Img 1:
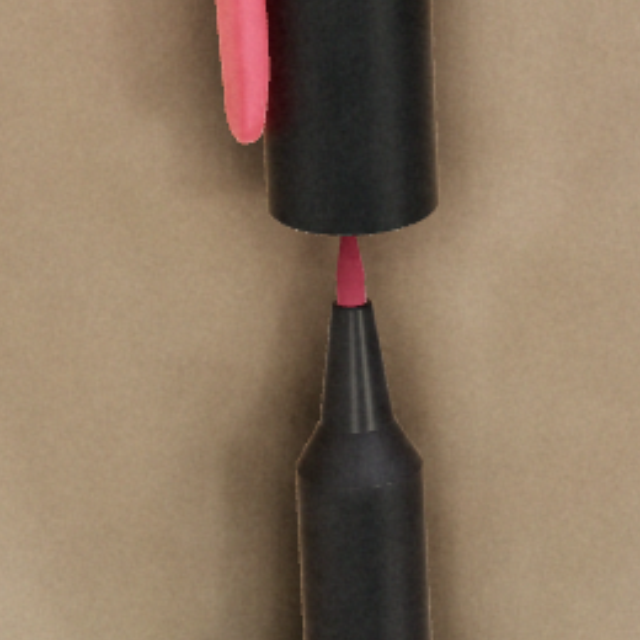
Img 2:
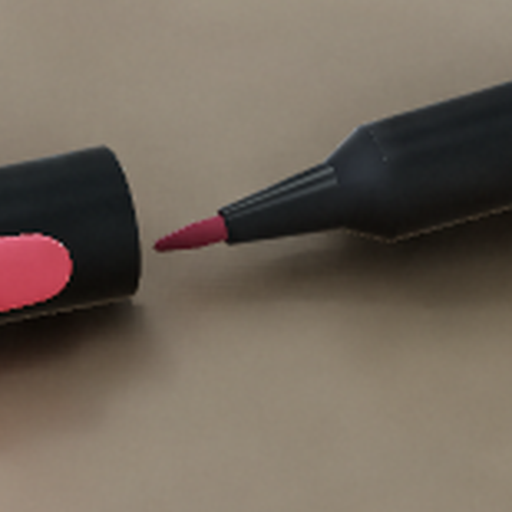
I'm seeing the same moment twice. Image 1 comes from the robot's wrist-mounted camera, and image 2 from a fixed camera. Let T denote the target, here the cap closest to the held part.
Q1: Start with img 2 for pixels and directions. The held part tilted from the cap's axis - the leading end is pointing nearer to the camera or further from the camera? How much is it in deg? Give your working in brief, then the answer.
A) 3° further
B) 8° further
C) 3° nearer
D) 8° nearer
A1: Leading end at [153, 247]
20 mm back along its center line: [425, 168]
If it were straight, that would be at [424, 192]
The difference has a component of 6.1 px nearer to the camera
At about 5.04 px/mm, that's 6.1 / 5.04 = 1.2 mm
Its rear end leans asin(1.2 / 20) = 3° that way, so its leading end points further from the camera
Answer: A
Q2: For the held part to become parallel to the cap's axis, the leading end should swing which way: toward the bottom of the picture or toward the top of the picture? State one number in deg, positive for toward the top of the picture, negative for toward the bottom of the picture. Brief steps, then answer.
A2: Leading end at [153, 247]
20 mm back along its center line: [425, 168]
If it were straight, that would be at [424, 192]
The difference has a component of 23.2 px toward the top of the picture
At about 14.17 px/mm, that's 23.2 / 14.17 = 1.6 mm
Its rear end leans asin(1.6 / 20) = 5° that way, so its leading end points toward the bottom of the picture
Answer: 5
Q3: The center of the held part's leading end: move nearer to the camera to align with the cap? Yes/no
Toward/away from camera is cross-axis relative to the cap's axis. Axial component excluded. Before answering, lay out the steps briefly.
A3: Img 2: leading end at [153, 247], cap at [118, 221]
Img 1: leading end at [347, 226], cap at [353, 205]
Let g be the gap along the axis, d the offset away from img 2's camera, and s the offset downward in img 2
s ≈ 2.3 mm
In img 2 it looks 2.0 mm out along the axis: 0.97 g - 0.24 d = 2.0
In img 1 it looks -0.4 mm across the axis (right is positive): 0.79 d - 0.61 s = -0.4
Solving: g = 2.4 mm, d = 1.3 mm
Answer: Yes
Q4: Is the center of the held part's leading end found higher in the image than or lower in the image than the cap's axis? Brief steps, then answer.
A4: Leading end at [153, 247], cap at [118, 221]
Gap along the axis ≈ 2.4 mm
Pushed straight in, it lands at [120, 254]
Its miss has a component of 32.8 px toward the bottom of the picture
Scale that way ≈ 14.34 px/mm
Offset = 32.8 / 14.34 = 2.3 mm
Answer: Lower
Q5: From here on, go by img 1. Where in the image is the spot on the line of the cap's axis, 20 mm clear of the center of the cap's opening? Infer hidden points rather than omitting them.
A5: [366, 488]
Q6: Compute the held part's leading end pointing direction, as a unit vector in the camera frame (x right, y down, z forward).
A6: [-0.05, -0.96, -0.28]
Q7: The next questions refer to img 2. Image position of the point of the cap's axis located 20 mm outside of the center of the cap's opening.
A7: [392, 165]
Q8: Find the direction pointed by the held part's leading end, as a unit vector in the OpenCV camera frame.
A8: [-0.96, 0.28, -0.03]
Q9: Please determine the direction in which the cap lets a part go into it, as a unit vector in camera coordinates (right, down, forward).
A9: [-0.97, 0.21, -0.10]
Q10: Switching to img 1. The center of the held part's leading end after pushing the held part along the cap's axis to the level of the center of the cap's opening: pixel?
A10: [346, 191]
